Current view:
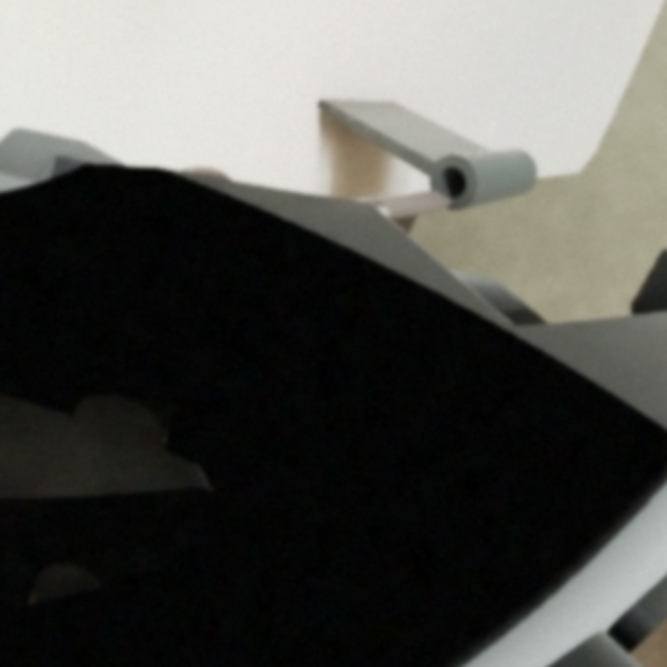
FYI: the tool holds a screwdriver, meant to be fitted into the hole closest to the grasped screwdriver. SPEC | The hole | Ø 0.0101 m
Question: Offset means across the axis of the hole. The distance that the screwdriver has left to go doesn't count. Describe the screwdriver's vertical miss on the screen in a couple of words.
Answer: Too far down
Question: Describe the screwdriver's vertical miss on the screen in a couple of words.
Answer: Too far down
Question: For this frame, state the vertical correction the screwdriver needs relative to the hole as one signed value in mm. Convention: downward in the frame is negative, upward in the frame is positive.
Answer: +6 mm
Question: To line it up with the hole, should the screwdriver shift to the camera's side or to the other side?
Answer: the camera's side
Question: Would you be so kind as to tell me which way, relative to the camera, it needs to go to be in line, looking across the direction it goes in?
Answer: Toward the camera
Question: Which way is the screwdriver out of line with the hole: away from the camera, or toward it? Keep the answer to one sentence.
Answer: It is out of line away from the camera.
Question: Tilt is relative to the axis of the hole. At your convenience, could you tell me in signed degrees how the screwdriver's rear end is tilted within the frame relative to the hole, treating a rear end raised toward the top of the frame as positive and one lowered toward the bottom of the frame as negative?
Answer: +3°
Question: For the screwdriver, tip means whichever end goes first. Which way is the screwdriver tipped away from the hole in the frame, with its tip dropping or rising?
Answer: dropping
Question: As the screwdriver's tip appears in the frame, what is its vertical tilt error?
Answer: Tip tilted down
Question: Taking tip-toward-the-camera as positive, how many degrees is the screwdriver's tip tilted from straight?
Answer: -2 degrees
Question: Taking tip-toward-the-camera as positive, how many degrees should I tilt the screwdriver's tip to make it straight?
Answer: 2 degrees
